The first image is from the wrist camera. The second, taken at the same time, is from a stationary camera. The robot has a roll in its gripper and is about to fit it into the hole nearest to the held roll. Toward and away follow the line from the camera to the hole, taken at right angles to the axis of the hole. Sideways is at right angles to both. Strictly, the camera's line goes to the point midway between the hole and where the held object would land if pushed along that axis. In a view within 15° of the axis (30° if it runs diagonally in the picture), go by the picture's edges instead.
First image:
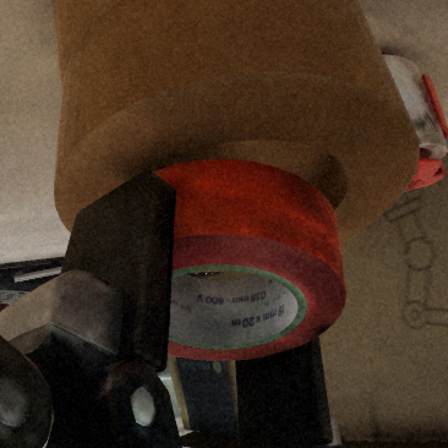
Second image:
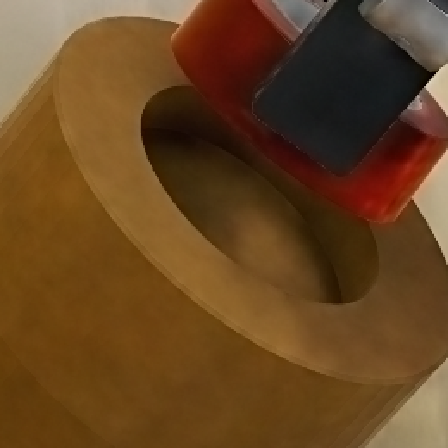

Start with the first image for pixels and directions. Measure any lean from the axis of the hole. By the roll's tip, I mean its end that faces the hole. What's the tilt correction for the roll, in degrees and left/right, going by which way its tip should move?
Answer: 5° left
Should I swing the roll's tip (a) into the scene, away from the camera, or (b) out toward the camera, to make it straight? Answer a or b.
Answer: b
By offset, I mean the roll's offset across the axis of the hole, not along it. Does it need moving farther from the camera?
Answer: Yes.
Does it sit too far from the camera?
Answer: No.
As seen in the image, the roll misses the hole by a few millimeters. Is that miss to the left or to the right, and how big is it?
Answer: To the left, 5.8 mm
